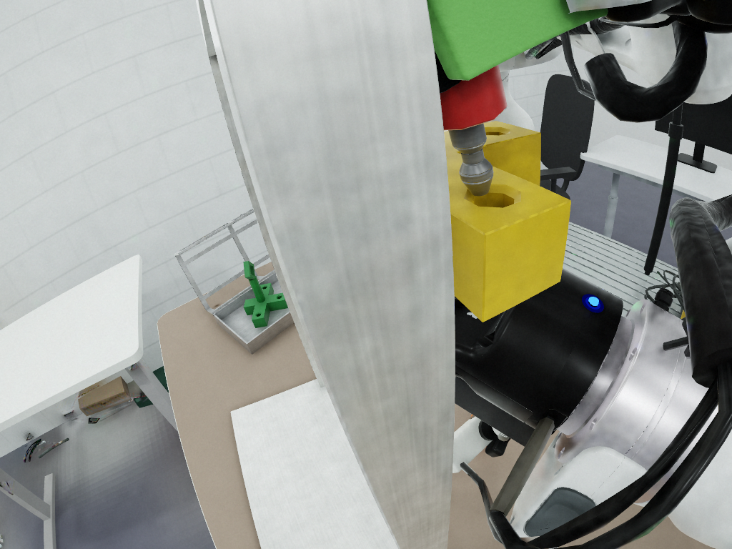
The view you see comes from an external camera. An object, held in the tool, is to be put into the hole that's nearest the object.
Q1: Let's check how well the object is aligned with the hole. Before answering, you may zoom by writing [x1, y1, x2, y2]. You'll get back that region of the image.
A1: [370, 40, 580, 250]
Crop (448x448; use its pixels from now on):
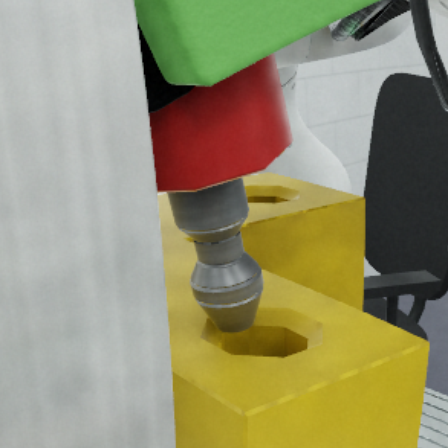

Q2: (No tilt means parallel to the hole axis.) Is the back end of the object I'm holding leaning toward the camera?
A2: Yes.
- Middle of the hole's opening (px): [262, 330]
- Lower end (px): [236, 325]
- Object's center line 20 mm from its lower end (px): [190, 131]
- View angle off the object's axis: 62°
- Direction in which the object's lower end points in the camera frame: [0.33, 0.75, 0.58]
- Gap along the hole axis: 0.08 cm
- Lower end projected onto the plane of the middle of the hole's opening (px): [236, 333]
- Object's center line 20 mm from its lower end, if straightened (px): [224, 123]
